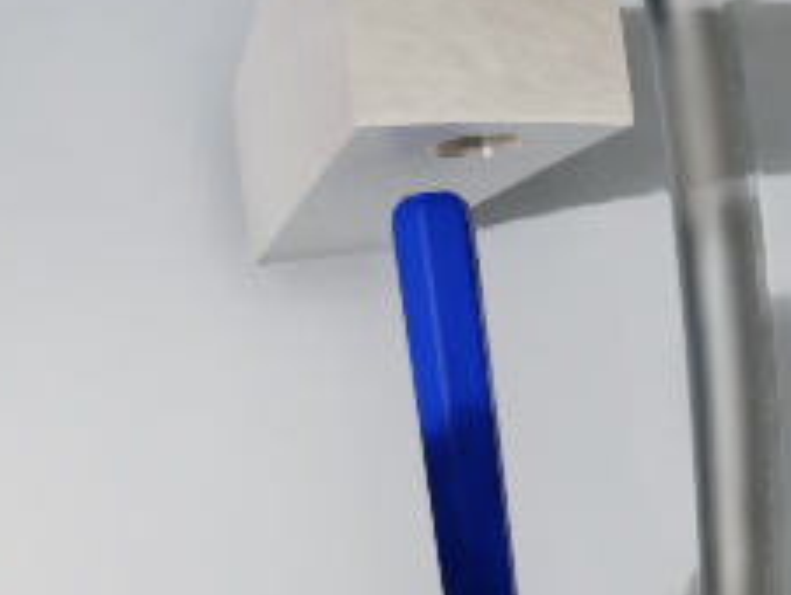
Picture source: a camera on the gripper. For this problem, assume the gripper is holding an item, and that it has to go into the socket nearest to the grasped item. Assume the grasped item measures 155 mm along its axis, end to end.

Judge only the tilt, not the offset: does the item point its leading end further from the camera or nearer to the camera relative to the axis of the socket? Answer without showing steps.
nearer
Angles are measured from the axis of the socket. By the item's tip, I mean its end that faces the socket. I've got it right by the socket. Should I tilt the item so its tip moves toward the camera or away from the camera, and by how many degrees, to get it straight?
Tip away from the camera, 5°
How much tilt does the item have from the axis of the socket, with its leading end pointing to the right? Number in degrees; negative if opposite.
-1
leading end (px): (428, 193)
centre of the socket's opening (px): (477, 146)
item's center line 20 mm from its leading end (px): (460, 435)
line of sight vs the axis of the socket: 77°
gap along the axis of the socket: 3.5 mm
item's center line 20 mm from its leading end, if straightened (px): (457, 438)
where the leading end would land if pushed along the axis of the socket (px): (423, 151)
